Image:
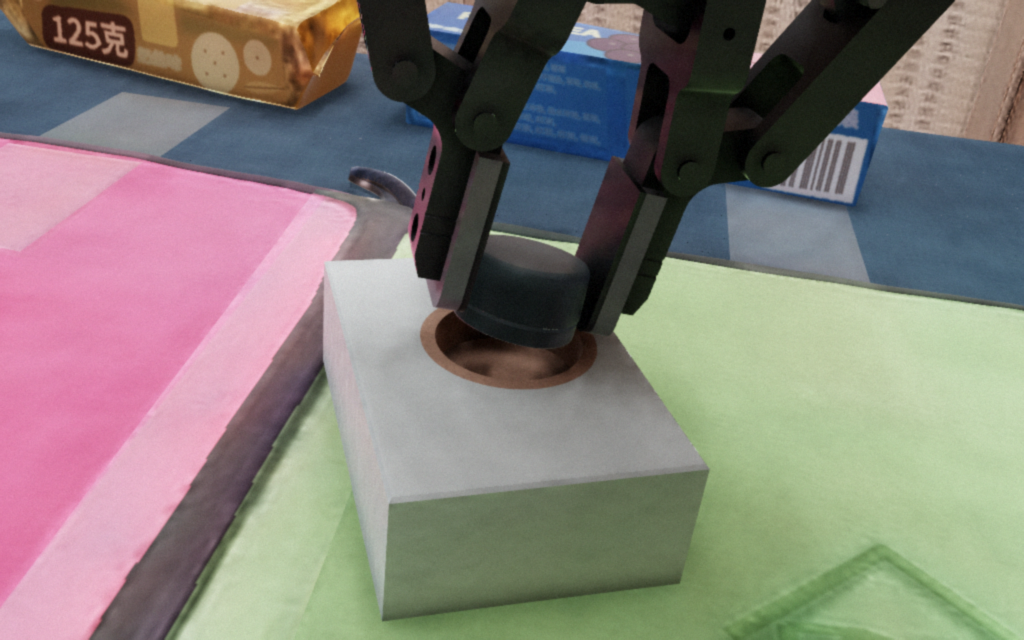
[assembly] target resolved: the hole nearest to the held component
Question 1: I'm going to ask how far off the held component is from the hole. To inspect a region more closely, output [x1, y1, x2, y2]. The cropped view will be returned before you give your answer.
[410, 230, 670, 490]
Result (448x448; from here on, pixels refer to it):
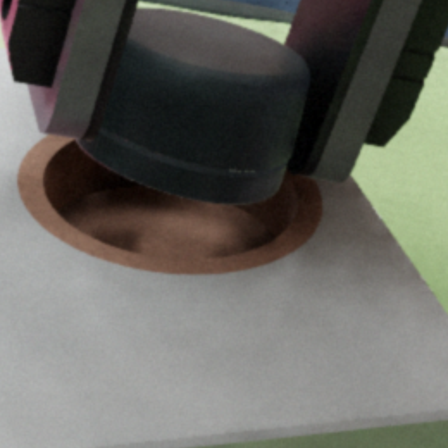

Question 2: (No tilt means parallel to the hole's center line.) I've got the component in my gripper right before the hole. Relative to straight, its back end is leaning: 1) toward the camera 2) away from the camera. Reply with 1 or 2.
2

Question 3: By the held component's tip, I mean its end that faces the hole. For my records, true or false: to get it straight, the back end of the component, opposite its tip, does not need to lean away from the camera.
True

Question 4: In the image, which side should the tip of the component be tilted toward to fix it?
Right

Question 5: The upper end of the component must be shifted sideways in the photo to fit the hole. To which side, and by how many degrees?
Left, 7°
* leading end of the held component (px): (176, 161)
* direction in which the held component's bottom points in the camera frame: [-0.24, 0.92, 0.32]
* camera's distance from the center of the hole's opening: 23.5 cm
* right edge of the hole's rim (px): (297, 203)

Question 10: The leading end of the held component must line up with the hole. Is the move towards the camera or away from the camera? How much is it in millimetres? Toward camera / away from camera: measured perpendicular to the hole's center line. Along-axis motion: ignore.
0.5 mm towards

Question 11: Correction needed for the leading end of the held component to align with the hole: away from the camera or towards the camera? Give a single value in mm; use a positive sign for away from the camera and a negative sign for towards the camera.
-0.5
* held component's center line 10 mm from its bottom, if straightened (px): (184, 97)
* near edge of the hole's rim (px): (162, 258)
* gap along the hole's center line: 3.9 mm
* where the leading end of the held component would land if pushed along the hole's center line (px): (173, 185)
